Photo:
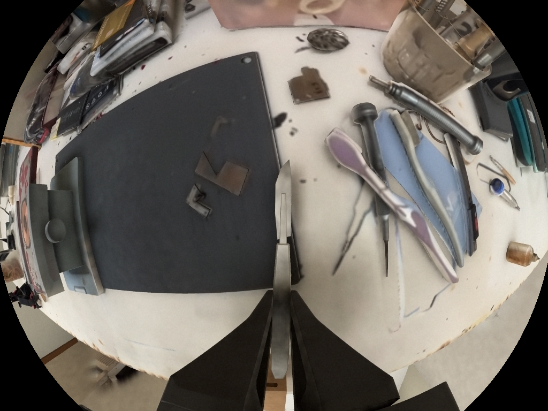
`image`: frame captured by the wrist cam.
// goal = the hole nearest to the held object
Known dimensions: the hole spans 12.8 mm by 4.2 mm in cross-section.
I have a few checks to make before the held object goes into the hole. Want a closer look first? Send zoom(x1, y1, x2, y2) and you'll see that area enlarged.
zoom(230, 311, 330, 411)
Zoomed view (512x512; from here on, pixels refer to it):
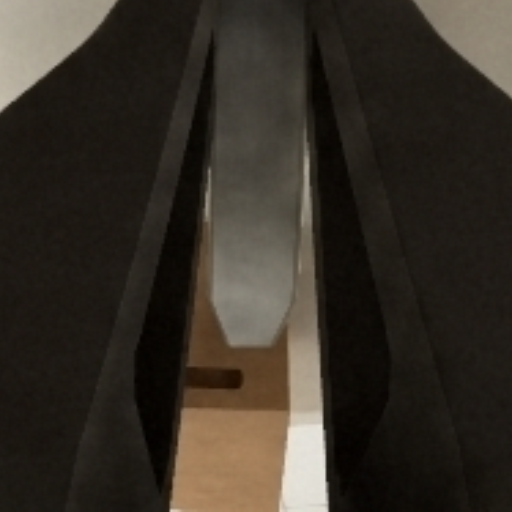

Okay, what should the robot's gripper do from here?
Swing the held object's back end 4° toward the camera, pivoting on its leading end. Shift the held object 7 mm left and 1 mm away from the camera. Then slide it straight in.
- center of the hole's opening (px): [198, 377]
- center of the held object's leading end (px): [250, 341]
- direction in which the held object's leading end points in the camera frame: [-0.01, 1.00, -0.06]
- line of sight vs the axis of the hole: 35°
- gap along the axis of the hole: 11 mm
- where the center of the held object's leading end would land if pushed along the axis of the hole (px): [248, 381]
